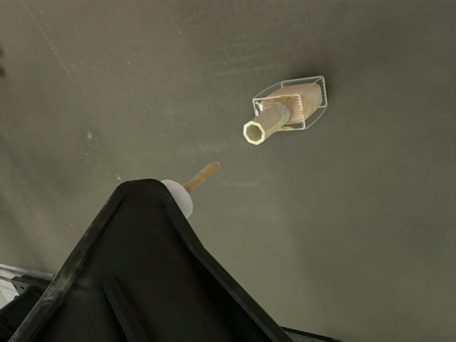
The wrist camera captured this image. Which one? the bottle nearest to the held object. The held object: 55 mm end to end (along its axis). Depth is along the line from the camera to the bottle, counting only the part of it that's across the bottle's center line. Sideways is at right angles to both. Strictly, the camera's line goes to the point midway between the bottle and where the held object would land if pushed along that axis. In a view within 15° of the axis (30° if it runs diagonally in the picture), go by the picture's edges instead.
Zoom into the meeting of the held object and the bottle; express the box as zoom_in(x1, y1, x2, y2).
zoom_in(160, 90, 300, 230)
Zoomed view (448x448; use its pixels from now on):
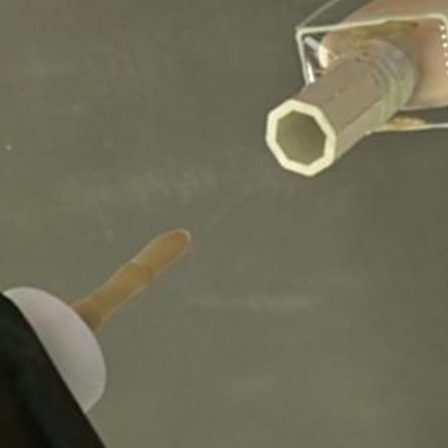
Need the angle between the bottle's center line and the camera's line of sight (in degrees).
35.3°
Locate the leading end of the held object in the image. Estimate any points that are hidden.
(182, 235)
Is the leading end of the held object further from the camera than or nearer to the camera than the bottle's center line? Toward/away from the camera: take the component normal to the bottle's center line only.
Further
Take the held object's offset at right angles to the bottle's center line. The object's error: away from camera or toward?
Away from the camera.
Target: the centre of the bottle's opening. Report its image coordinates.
(300, 138)
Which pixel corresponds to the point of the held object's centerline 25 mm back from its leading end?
(59, 339)
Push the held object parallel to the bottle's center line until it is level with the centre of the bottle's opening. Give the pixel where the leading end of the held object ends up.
(281, 156)
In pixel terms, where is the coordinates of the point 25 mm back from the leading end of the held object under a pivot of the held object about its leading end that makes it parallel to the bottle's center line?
(56, 336)
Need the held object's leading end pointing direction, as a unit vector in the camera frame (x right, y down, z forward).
[0.50, -0.46, 0.74]
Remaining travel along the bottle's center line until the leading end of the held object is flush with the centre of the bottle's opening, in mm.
26.1 mm
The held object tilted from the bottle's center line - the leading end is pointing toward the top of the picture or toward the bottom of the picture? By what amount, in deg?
Up, 1.1°
